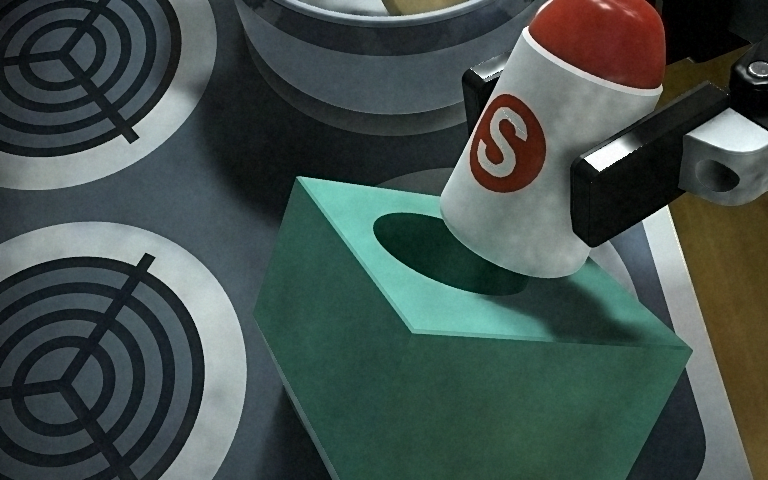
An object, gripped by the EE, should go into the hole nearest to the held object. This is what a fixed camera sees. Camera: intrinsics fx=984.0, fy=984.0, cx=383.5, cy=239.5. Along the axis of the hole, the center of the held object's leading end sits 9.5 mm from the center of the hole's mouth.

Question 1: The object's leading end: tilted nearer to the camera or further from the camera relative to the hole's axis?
further
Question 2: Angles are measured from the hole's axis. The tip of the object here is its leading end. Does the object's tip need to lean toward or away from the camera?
It needs to lean toward the camera.
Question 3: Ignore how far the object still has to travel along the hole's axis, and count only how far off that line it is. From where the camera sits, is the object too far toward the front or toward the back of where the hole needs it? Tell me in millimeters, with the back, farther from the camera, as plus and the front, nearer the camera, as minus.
-1.0 mm
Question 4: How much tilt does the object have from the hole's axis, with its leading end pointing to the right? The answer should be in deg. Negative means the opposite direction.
-2
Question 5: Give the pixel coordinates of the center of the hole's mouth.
(451, 251)
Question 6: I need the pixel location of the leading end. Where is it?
(509, 235)
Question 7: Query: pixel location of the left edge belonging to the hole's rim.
(375, 220)
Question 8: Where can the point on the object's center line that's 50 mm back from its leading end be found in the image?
(603, 36)
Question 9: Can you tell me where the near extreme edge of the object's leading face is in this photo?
(496, 269)
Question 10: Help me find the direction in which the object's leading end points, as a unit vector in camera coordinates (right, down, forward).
[-0.33, 0.82, 0.48]
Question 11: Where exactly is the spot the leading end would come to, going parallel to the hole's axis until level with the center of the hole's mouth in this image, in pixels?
(494, 270)
